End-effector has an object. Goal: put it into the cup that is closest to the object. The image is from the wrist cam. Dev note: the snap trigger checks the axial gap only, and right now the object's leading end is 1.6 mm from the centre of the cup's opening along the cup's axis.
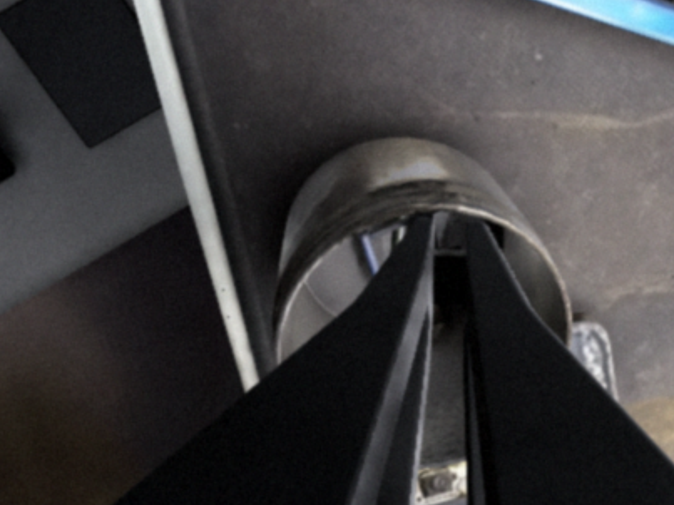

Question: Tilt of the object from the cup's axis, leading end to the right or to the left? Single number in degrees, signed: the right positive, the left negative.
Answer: 4
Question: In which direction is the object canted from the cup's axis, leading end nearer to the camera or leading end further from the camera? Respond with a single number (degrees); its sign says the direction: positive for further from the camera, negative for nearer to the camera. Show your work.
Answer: Leading end at [449, 273]
10 mm back along its center line: [450, 284]
If it were straight, that would be at [459, 297]
The difference has a component of 14.0 px nearer to the camera
At about 5.35 px/mm, that's 14.0 / 5.35 = 2.6 mm
Its rear end leans asin(2.6 / 10) = 15° that way, so its leading end points further from the camera
Answer: 15
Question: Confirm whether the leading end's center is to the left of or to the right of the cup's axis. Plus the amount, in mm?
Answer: 8.1 mm right
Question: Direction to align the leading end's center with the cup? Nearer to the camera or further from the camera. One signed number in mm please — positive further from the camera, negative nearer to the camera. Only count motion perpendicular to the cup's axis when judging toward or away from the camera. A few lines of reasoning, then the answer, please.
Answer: Leading end at [449, 273], cup at [427, 344]
Gap along the axis ≈ 1.6 mm
Pushed straight in, it lands at [448, 269]
Its miss has a component of 64.3 px nearer to the camera
Scale that way ≈ 4.79 px/mm
Offset = 64.3 / 4.79 = 13.4 mm
Answer: 13.4
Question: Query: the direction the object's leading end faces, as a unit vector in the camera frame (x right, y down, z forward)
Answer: [0.02, 0.02, 1.00]
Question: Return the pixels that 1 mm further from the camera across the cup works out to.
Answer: 4.7
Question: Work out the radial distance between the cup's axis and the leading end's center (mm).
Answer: 15.7
